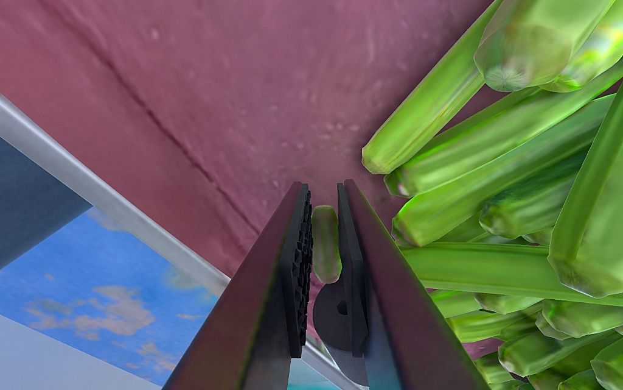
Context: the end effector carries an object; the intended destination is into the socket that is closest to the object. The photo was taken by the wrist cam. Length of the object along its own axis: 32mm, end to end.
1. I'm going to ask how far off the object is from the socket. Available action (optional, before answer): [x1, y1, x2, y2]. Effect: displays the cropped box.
[220, 180, 420, 380]
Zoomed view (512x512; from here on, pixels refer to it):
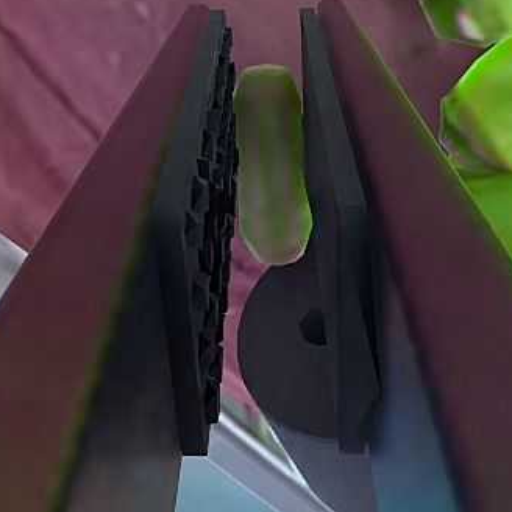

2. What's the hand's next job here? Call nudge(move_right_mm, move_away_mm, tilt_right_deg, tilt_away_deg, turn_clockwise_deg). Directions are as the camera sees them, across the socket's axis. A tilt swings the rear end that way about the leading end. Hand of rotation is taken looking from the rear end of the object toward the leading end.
nudge(4.0, -5.8, -16, -8, 0)

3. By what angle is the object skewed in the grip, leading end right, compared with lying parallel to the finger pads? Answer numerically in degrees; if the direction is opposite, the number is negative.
4

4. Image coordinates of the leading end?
(279, 253)

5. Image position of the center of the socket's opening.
(338, 320)

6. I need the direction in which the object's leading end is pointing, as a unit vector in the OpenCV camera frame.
[0.13, 0.94, 0.31]

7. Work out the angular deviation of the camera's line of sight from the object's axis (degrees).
52

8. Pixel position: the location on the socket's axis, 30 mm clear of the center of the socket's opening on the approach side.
(281, 194)

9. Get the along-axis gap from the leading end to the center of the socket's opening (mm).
14

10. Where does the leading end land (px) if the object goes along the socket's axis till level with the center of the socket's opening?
(304, 303)
